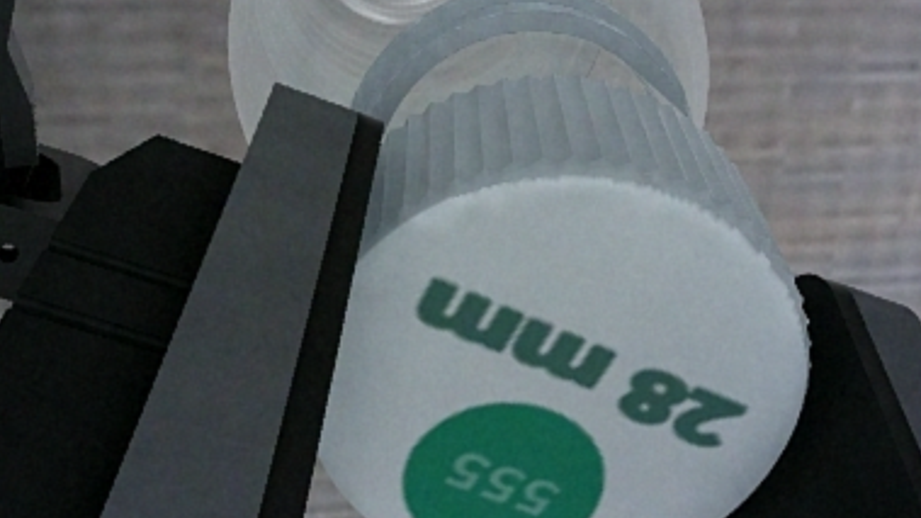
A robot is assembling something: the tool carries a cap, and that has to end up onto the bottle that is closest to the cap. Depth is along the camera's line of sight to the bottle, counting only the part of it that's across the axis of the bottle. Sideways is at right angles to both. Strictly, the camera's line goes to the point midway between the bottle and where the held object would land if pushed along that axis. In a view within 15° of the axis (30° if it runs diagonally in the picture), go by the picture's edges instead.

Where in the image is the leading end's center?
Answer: (540, 280)
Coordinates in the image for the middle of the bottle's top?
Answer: (555, 237)
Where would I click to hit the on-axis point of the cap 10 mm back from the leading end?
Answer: (555, 368)
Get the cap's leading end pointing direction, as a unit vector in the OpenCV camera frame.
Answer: [-0.04, -0.44, 0.89]
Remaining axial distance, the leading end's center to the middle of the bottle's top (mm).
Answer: 5 mm
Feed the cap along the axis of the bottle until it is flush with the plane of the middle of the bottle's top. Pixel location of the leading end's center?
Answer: (527, 252)
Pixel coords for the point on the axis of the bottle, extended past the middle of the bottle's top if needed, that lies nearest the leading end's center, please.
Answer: (569, 265)
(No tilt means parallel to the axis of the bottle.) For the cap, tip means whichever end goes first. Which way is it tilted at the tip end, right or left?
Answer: right
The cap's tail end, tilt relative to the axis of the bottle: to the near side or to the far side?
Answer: Far side
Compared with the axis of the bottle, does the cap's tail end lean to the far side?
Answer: Yes
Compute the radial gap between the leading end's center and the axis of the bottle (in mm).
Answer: 2 mm
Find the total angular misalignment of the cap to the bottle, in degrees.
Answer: 9°
